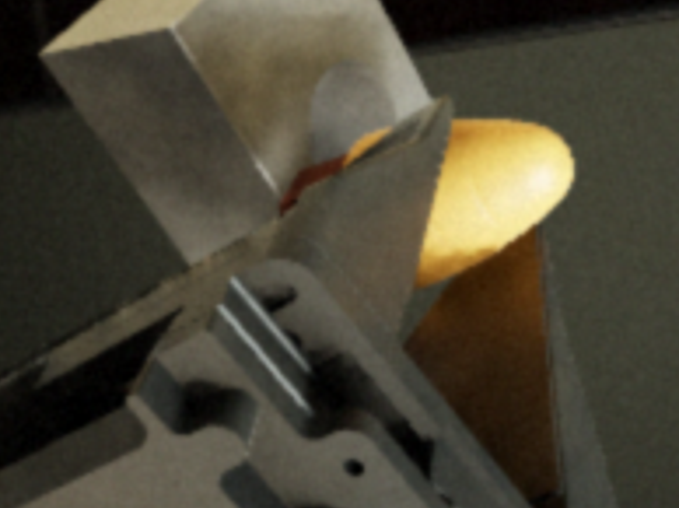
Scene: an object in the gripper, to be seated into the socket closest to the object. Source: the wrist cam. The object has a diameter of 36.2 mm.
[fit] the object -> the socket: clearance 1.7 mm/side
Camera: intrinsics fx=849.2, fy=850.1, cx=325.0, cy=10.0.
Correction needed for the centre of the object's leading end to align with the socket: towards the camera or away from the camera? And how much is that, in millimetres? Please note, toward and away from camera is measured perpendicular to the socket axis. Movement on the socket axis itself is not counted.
18.6 mm away

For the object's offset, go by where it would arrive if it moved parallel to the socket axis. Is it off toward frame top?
No

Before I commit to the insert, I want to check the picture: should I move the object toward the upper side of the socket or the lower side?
Move it toward the upper side in the picture.

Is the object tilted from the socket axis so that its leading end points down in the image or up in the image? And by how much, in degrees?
13° down
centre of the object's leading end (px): (323, 230)
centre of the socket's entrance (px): (356, 131)
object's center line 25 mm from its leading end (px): (399, 206)
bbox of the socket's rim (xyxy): [308, 59, 398, 205]
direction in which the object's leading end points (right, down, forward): [-0.69, 0.38, 0.61]
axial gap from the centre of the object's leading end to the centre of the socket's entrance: 3.1 mm
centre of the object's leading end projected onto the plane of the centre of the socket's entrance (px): (314, 230)
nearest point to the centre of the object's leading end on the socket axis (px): (365, 130)
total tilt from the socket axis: 14°
